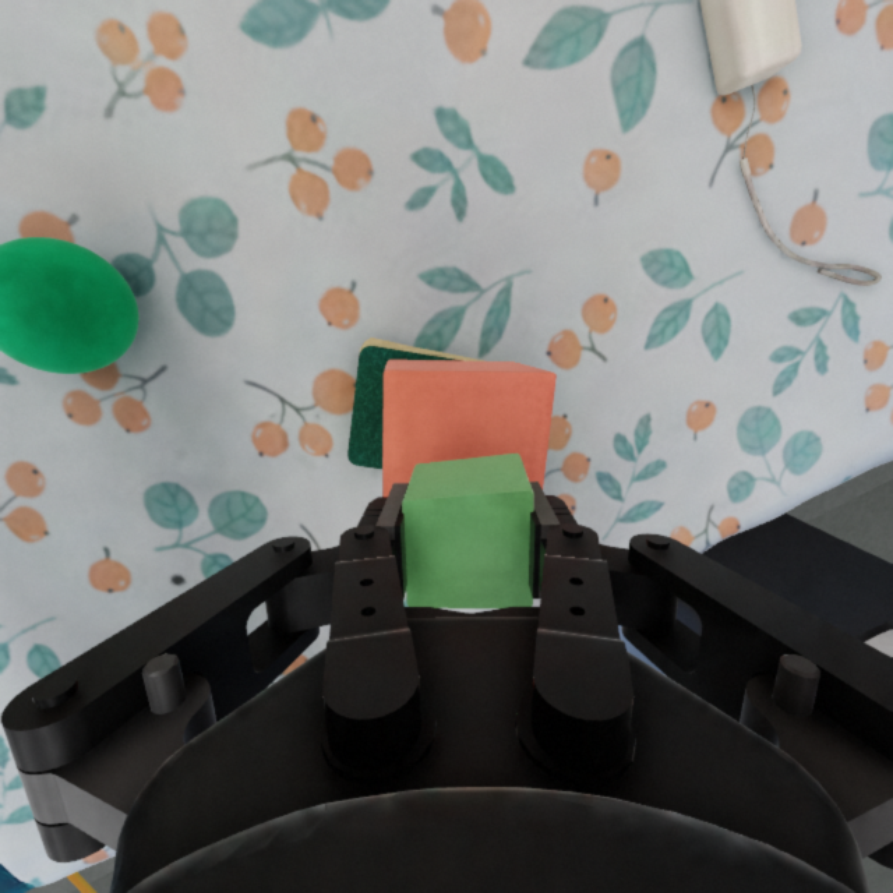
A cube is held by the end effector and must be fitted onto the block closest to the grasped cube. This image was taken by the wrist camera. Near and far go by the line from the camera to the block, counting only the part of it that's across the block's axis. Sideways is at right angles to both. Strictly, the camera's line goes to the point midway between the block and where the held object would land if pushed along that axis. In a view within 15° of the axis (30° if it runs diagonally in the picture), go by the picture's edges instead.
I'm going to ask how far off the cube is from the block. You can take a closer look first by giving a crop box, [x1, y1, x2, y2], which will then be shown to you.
[280, 290, 680, 690]
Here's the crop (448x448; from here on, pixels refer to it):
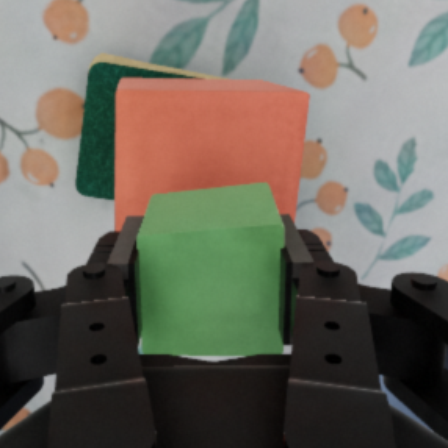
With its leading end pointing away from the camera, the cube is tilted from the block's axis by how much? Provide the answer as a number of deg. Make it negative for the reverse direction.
3.7
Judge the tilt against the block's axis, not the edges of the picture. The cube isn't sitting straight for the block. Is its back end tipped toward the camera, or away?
Toward
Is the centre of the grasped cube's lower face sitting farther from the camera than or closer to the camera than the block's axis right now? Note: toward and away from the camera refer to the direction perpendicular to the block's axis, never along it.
farther
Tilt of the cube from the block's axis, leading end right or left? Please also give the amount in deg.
right, 6.2°
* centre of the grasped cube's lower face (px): [210, 238]
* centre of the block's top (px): [209, 187]
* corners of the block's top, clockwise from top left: [114, 86], [310, 92], [293, 275], [113, 278]
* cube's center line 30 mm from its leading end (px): [212, 277]
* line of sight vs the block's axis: 17.8°
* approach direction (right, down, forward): [-0.10, -0.25, 0.96]
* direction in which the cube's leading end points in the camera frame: [0.02, -0.23, 0.97]
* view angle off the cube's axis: 20.6°
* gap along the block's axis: 25 mm
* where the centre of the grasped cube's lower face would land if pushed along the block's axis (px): [200, 214]
